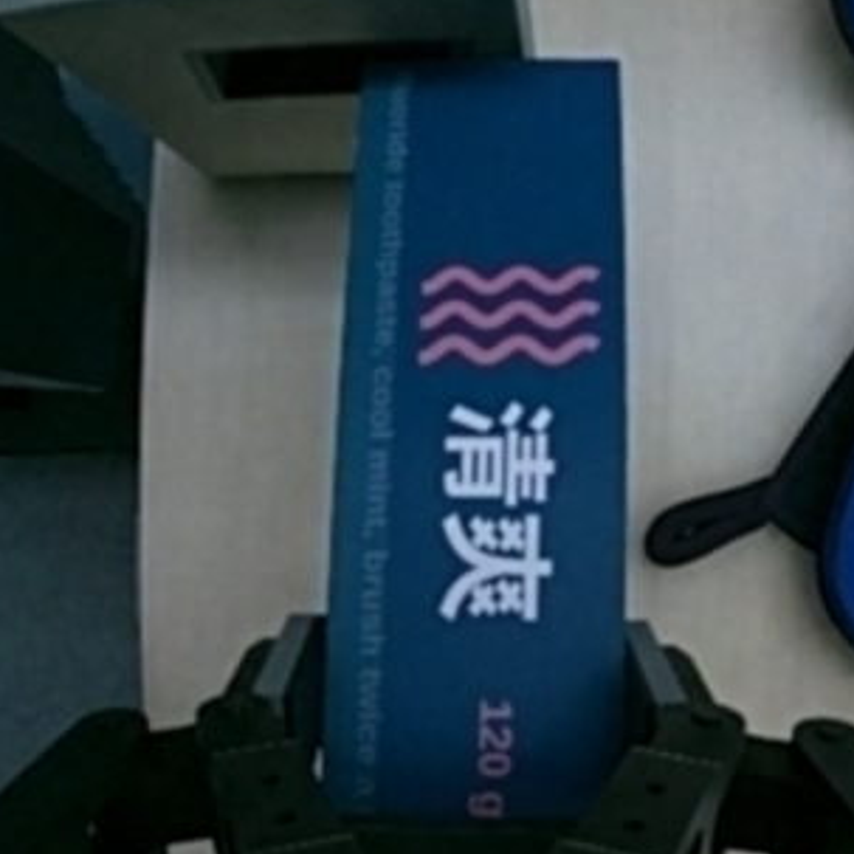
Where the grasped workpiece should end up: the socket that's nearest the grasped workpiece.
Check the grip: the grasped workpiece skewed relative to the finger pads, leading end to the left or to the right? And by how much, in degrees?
right, 1.3 degrees

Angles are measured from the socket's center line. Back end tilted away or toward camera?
toward

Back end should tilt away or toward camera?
away

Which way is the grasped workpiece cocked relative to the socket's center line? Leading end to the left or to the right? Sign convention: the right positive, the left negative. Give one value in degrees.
0.6

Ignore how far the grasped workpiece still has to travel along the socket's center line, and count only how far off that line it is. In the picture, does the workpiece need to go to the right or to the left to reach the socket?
It needs to go to the left.

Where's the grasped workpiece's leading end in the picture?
[485, 94]

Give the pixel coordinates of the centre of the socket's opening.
[328, 71]

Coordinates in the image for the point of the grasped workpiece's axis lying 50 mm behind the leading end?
[477, 303]

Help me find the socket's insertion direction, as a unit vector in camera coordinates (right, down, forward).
[0.05, -0.99, -0.14]

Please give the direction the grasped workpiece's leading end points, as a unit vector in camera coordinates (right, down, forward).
[0.04, -0.99, 0.10]

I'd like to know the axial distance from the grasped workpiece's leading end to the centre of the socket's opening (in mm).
4.5 mm

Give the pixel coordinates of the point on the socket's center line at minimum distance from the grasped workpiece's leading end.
[327, 90]

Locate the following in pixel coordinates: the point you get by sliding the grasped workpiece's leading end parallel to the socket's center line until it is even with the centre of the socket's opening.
[486, 75]

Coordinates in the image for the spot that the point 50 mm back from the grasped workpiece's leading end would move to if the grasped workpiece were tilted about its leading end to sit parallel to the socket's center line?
[474, 318]
